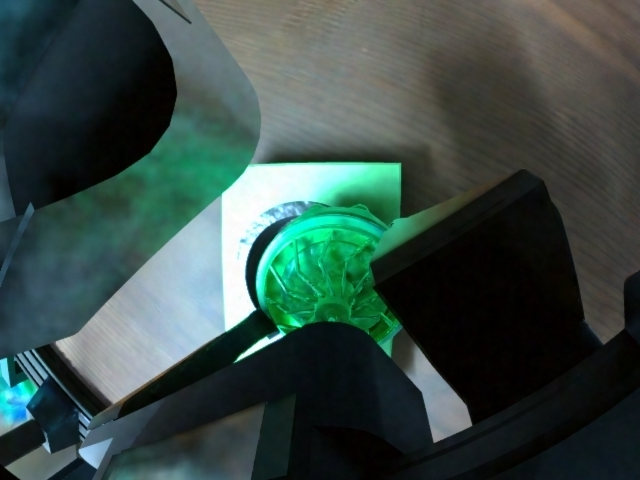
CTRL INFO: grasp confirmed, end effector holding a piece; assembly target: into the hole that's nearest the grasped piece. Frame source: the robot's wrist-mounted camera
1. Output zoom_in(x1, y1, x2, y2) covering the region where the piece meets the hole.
zoom_in(160, 70, 530, 440)
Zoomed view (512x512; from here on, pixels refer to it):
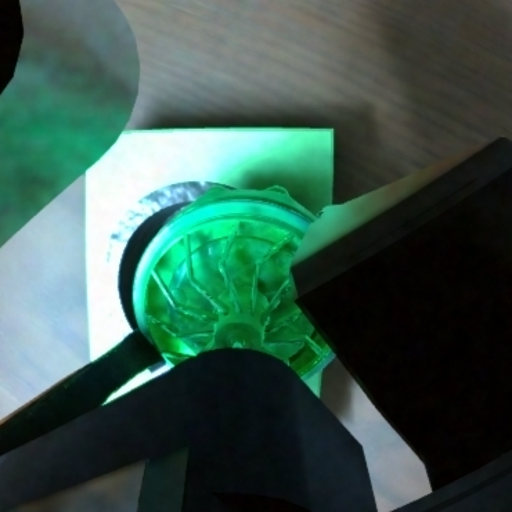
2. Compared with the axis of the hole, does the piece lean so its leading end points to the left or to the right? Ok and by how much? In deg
Left, 7°
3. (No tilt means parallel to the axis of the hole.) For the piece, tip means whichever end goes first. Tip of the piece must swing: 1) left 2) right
2
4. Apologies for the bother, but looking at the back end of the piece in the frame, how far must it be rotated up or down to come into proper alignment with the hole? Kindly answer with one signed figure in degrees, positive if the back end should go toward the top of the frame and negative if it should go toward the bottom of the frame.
+15°
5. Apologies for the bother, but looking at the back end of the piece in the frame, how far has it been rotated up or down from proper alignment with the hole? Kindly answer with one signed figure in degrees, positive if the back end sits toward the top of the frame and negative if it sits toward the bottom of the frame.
-15°
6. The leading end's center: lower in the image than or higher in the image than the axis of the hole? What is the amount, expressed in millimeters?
Higher, 8 mm
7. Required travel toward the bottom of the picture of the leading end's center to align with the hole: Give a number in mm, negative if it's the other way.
+8
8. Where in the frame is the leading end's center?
x=247, y=270
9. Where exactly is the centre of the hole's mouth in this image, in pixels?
x=197, y=290
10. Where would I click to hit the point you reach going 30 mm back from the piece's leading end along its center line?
x=239, y=330
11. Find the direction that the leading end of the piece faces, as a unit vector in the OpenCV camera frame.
[0.11, -0.35, 0.93]
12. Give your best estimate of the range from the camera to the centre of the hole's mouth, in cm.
13.5 cm
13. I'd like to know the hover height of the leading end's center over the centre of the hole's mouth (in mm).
7 mm
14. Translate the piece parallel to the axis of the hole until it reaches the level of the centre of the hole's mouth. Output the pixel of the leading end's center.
x=252, y=266
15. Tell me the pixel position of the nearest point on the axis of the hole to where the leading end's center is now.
x=189, y=295
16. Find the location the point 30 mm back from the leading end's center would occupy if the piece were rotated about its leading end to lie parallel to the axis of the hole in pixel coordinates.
x=220, y=296
